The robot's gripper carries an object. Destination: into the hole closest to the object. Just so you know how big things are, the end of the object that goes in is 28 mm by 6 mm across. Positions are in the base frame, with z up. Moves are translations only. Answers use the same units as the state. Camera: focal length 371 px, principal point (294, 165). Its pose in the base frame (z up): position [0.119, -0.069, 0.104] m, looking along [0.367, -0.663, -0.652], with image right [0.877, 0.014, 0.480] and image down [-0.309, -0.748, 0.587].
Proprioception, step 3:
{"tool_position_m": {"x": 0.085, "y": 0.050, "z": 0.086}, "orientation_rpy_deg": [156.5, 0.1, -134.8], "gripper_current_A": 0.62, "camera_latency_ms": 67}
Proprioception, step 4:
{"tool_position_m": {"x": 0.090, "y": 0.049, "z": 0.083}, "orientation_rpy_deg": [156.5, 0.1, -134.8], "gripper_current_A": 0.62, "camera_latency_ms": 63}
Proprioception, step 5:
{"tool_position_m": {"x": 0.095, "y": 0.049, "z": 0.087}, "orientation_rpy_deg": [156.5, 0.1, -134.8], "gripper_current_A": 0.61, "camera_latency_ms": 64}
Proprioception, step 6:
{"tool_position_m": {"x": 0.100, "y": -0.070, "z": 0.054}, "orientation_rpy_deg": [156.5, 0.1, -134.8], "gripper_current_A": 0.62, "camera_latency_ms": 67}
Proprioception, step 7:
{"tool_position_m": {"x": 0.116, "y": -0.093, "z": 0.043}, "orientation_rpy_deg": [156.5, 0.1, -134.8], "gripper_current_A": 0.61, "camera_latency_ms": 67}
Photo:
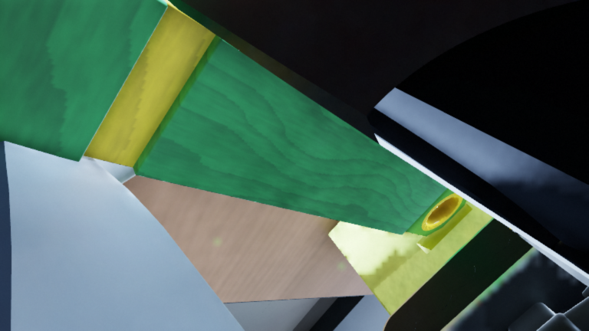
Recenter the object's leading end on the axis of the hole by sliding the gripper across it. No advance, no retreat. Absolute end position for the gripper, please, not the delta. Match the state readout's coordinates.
{"x": 0.111, "y": -0.098, "z": 0.045}
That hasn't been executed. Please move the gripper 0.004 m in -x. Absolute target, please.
{"x": 0.112, "y": -0.093, "z": 0.043}
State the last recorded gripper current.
0.61 A
